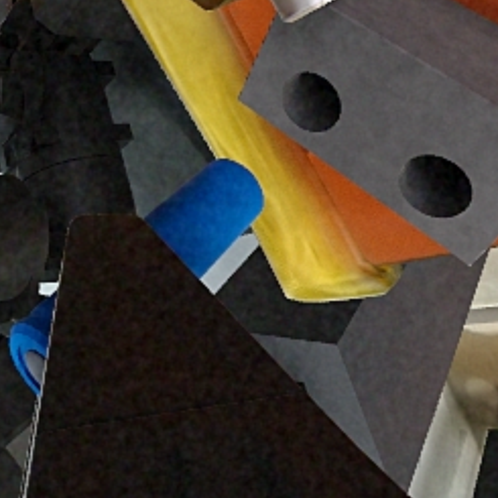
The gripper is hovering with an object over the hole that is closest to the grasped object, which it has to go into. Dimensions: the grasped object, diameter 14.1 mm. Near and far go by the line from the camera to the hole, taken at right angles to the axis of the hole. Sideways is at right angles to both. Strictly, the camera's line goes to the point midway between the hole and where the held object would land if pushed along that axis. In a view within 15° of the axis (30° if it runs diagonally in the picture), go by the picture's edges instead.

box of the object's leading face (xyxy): [206, 156, 266, 218]
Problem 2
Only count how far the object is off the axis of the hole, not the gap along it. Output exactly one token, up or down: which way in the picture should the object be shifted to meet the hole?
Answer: up
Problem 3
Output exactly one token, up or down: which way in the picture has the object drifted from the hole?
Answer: down
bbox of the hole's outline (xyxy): [281, 72, 340, 132]
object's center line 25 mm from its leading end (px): [157, 261]
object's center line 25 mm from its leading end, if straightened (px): [155, 259]
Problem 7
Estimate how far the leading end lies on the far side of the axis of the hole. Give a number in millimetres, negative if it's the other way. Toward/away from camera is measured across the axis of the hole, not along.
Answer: +8.0
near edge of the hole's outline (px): [331, 83]
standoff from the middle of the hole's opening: 28.6 mm
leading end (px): [235, 188]
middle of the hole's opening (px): [310, 102]
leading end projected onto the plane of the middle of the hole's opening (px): [298, 131]
